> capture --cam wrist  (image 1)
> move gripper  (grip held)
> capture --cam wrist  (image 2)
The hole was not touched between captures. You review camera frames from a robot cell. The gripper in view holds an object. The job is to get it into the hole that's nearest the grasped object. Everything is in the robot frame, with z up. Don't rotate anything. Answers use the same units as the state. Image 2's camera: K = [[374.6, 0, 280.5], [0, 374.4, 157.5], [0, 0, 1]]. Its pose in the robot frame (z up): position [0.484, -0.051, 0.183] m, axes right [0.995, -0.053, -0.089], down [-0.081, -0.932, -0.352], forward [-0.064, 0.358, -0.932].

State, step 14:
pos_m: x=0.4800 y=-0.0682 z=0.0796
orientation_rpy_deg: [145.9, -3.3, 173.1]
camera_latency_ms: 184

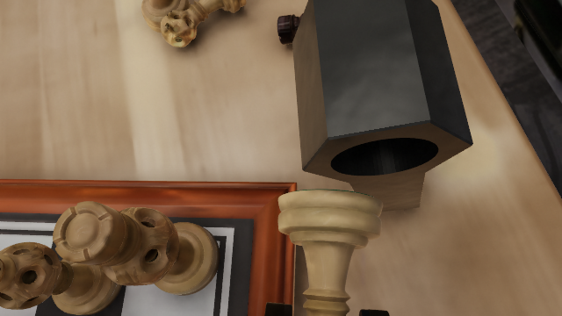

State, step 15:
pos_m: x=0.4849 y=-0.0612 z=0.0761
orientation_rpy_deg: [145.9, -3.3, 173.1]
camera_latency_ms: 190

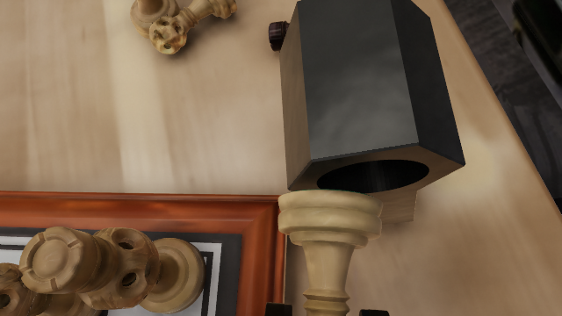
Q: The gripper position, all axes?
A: x=0.4849 y=-0.0612 z=0.0761
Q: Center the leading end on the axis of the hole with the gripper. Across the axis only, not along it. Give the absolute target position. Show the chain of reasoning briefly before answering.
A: Now at x=0.4849 y=-0.0612 z=0.0761
Move by x=0.0126 y=0.0000 z=-0.0019
x: 0.4849 + 0.0126 = 0.4975
y: -0.0612 + 0.0000 = -0.0612
z: 0.0761 - 0.0019 = 0.0742
Final answer: x=0.4975 y=-0.0612 z=0.0742
